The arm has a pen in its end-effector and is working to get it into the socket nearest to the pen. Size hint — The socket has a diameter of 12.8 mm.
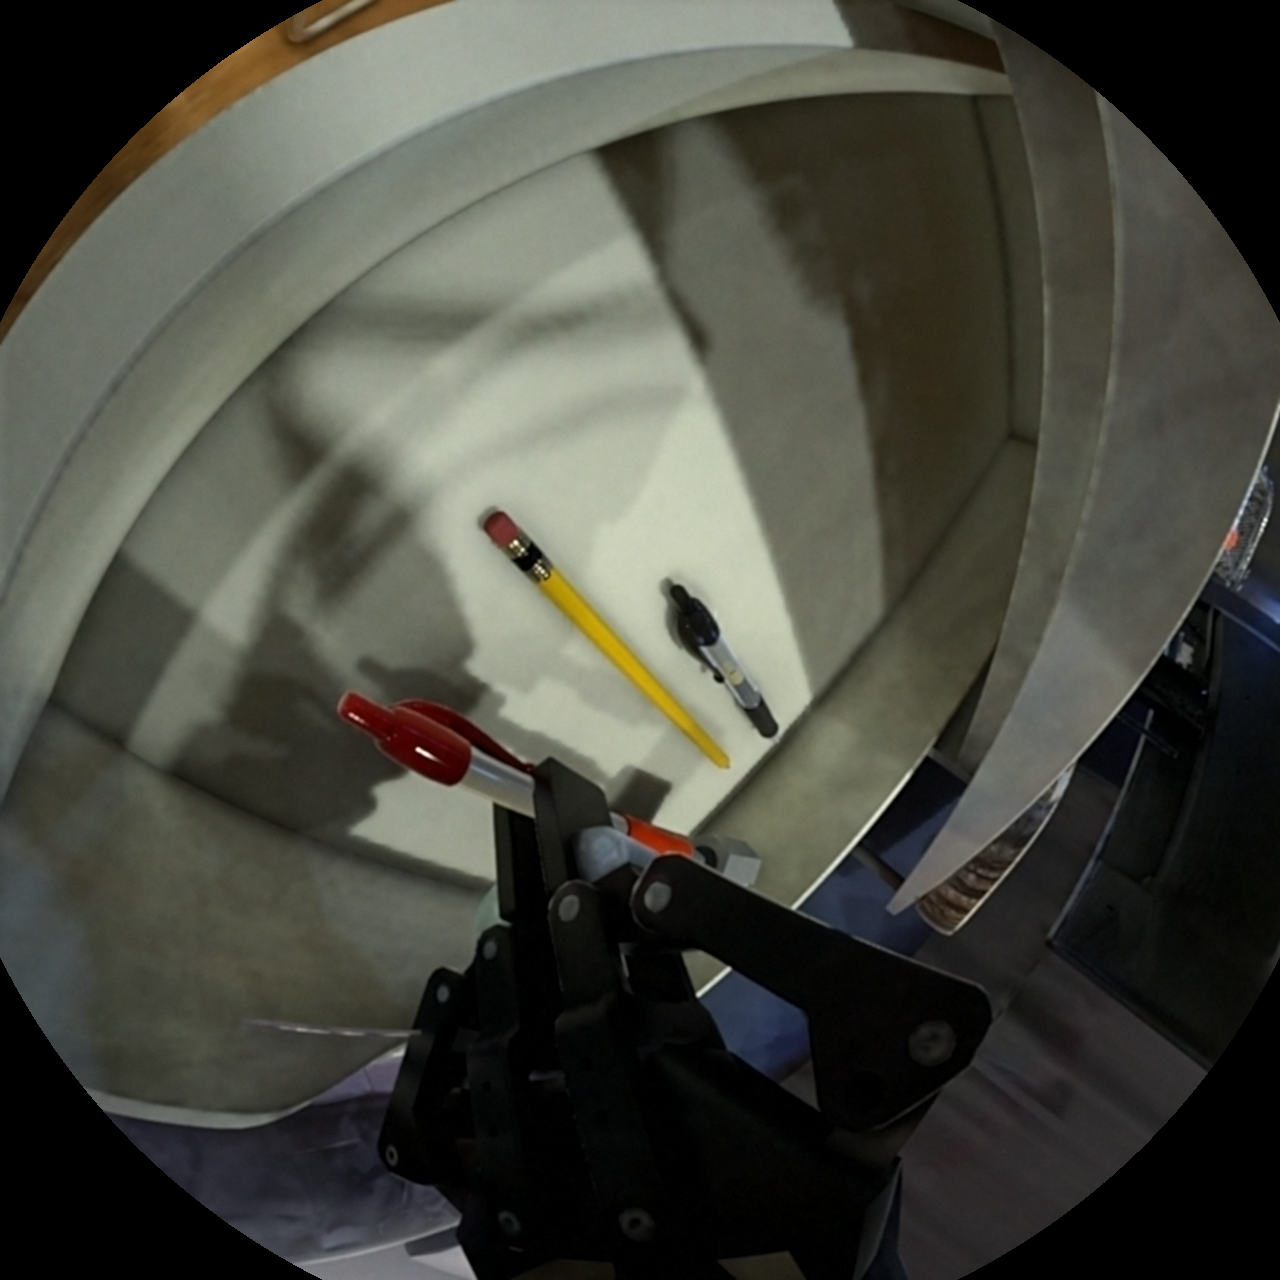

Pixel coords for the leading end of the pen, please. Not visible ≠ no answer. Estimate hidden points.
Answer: [700, 861]
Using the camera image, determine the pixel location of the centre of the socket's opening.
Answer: [702, 861]
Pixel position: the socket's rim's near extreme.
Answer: [717, 863]
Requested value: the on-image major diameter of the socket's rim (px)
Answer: 32
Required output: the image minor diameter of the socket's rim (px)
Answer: 30
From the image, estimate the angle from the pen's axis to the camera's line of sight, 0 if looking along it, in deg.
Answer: 29
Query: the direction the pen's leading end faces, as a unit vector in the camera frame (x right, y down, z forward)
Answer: [0.55, 0.51, 0.66]
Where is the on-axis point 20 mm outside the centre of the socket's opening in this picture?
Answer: [679, 857]
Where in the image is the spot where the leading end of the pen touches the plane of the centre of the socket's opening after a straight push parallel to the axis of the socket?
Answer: [701, 861]
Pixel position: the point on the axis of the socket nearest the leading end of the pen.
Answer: [700, 860]
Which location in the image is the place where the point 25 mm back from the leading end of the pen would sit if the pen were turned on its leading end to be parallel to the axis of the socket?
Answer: [670, 856]
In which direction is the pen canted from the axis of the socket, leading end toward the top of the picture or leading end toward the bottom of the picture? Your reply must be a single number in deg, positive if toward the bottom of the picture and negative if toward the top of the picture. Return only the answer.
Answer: 5
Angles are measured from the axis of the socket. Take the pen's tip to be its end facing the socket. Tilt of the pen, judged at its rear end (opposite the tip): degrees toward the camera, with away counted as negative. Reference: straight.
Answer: -4°
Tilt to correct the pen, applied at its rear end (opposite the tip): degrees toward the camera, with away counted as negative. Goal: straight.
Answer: 4°
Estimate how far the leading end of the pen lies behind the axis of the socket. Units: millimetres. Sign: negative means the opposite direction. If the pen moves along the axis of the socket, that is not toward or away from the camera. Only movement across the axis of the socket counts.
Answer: 0.2
